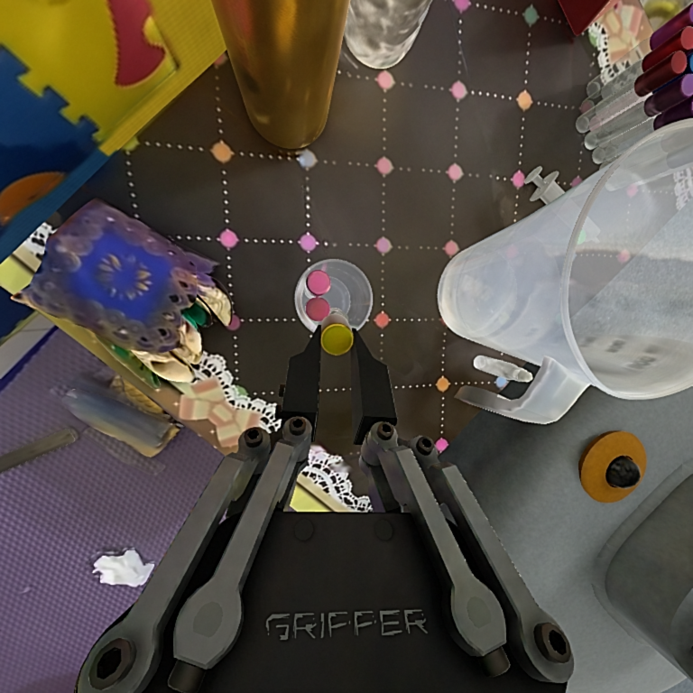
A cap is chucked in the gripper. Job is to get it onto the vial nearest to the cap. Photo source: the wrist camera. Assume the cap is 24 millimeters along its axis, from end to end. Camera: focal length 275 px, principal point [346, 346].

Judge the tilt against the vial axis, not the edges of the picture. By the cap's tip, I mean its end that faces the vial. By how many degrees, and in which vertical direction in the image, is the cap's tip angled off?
10° up
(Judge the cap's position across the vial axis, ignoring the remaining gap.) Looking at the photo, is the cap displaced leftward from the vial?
Yes
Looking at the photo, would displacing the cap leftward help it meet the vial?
No
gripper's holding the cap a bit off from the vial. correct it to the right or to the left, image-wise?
to the right
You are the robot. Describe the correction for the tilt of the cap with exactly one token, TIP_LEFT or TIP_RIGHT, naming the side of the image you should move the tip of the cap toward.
TIP_LEFT
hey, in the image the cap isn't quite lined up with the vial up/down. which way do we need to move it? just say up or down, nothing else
up
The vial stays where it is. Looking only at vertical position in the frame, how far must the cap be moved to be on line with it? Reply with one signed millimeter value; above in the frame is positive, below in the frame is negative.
+2.9 mm
